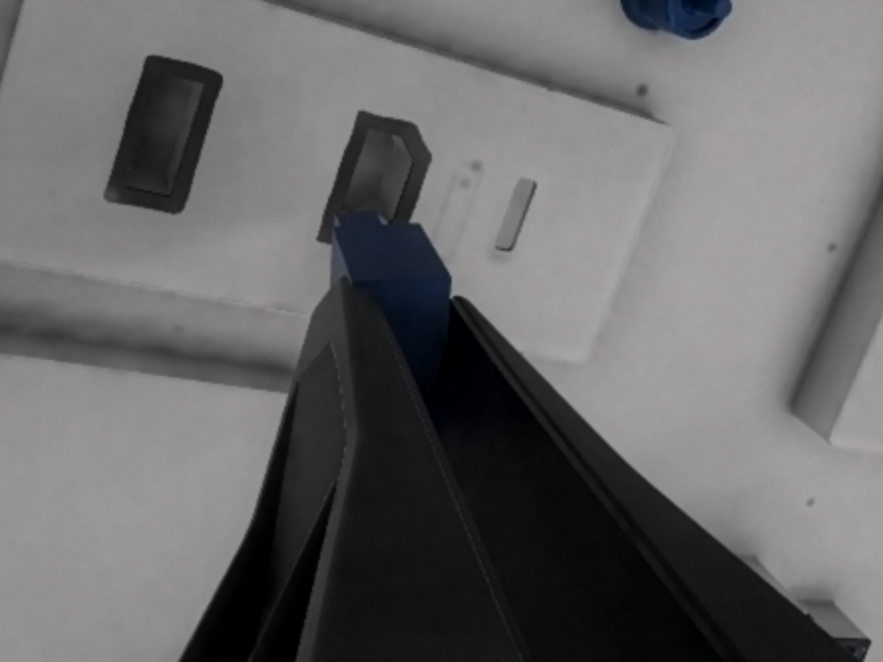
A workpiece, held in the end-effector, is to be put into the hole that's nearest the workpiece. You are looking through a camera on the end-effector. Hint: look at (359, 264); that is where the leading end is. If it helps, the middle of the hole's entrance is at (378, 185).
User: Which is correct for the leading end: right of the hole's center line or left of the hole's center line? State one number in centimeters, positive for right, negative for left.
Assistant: -1.0
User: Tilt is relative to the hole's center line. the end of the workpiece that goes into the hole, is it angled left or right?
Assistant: right
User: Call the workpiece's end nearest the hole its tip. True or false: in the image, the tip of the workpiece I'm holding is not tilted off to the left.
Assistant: True
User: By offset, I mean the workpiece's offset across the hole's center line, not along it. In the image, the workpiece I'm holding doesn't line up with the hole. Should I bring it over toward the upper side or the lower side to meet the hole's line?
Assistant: upper
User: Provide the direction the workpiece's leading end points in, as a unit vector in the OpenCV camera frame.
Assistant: [-0.23, -0.26, 0.94]
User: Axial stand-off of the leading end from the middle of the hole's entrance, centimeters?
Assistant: 2.3 cm
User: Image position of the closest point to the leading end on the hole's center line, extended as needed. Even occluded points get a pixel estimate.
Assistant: (421, 235)
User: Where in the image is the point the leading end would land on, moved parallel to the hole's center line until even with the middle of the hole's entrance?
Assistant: (323, 209)
